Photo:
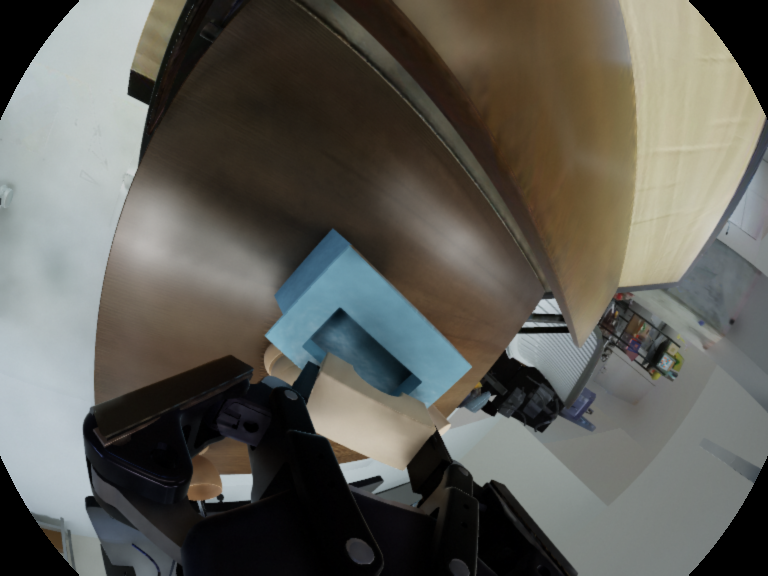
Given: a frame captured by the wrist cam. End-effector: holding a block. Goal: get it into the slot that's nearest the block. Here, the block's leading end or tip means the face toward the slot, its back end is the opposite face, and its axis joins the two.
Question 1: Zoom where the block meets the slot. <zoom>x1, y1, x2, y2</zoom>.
<zoom>240, 260, 490, 510</zoom>
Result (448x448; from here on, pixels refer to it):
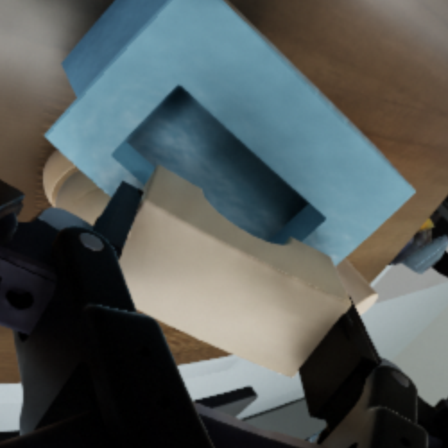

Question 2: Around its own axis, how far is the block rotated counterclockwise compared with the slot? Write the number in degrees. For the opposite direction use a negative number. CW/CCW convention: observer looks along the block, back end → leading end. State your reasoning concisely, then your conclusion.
Across its leading end, its midline runs from [134, 202] to [305, 291]
Matched to the slot, that would run from [147, 185] to [292, 306]
So it's rolled about 13° counterclockwise
Answer: 13

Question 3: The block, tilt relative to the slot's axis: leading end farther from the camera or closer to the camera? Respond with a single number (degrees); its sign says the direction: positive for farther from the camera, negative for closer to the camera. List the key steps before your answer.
If it were straight, the block would be seen about 31° from end-on
It's seen about 26° from end-on
Its back end leans 31 - 26 = 5° closer to the camera, so its leading end points farther from the camera
Answer: 5

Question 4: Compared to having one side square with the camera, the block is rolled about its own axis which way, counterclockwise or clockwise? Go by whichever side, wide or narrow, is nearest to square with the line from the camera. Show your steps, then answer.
Across its leading end, its midline runs from [134, 202] to [305, 291]
Square to the camera, that would run from [123, 249] to [321, 247]
So it's rolled about 31° clockwise
Answer: Clockwise

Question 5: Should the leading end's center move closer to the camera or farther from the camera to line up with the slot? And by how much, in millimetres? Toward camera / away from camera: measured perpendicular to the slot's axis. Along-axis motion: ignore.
Closer, 19.2 mm

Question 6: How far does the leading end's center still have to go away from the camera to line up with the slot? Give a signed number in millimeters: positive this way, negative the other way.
-19.2

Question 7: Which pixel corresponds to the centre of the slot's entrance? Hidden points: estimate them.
[221, 189]

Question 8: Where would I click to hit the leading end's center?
[222, 250]

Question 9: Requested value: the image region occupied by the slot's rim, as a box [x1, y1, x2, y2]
[110, 83, 327, 279]

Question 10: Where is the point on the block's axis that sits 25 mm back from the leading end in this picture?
[223, 292]

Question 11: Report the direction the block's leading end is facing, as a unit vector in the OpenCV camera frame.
[-0.07, -0.07, 0.99]

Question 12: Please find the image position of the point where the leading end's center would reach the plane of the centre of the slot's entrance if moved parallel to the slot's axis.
[222, 245]
